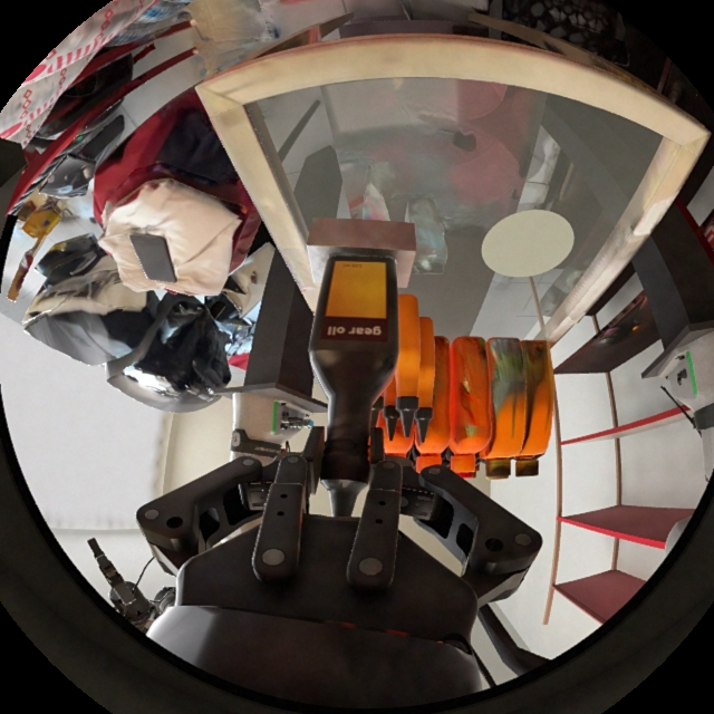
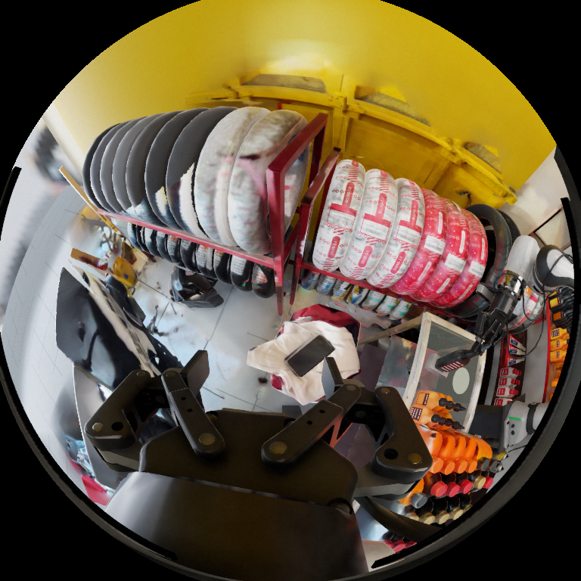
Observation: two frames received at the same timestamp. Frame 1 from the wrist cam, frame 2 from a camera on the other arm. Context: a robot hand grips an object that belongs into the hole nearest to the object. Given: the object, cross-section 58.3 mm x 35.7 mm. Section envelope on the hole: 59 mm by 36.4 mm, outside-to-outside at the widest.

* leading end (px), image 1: [361, 270]
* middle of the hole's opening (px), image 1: [361, 267]
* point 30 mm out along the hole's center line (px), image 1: [359, 296]
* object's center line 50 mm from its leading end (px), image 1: [357, 313]
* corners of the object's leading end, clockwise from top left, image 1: [327, 254], [395, 256], [392, 286], [330, 283]
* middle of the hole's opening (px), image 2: [441, 365]
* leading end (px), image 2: [442, 365]
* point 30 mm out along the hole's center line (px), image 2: [447, 365]
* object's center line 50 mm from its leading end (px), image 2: [453, 361]
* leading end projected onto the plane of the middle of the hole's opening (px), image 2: [441, 365]
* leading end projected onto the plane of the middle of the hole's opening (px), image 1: [361, 267]

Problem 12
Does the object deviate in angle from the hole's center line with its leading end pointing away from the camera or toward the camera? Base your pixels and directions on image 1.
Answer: away

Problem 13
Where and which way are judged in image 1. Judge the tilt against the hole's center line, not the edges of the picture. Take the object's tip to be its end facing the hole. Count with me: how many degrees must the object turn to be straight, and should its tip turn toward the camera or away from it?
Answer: 13 degrees, toward the camera.

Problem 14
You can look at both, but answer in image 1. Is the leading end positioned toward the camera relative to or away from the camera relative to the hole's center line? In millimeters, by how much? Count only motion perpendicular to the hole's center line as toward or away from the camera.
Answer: toward, 0.2 mm

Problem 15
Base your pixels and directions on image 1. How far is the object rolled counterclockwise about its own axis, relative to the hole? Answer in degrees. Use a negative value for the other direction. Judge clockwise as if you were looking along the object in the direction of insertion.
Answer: 2

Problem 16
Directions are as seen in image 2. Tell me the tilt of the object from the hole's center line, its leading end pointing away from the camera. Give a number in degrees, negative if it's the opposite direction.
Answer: -6

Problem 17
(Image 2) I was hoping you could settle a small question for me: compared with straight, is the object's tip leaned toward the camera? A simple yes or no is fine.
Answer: Yes
